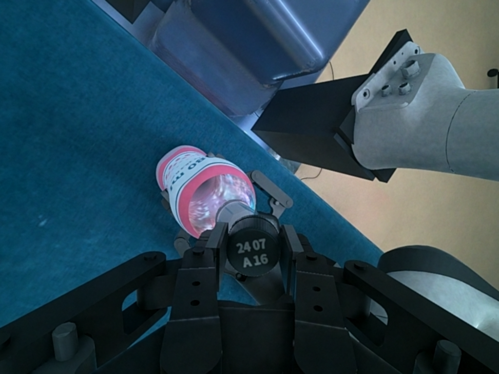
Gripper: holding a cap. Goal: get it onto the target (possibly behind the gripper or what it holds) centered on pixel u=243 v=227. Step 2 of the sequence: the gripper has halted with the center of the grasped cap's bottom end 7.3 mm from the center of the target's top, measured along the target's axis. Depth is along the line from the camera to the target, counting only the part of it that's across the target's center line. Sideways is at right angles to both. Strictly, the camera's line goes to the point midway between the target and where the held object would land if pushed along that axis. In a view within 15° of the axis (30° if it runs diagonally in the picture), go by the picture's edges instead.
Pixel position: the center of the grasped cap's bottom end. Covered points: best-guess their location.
[253, 238]

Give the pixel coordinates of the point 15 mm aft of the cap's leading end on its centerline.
[253, 250]

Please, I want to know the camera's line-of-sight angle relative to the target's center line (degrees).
33°

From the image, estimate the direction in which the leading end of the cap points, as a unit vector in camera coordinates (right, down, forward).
[0.02, -0.25, 0.97]

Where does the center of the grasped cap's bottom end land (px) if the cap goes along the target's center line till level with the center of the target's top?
[248, 233]

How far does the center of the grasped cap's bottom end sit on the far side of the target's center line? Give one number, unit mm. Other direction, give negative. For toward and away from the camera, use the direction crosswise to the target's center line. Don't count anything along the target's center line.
5.8

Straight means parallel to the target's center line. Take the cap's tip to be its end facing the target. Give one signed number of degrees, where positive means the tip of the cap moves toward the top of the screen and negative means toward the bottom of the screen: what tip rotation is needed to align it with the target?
-19

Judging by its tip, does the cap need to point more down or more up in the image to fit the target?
down

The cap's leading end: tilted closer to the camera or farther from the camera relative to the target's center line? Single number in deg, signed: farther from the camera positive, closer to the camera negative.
18

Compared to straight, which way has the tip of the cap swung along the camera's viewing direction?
Away from the camera
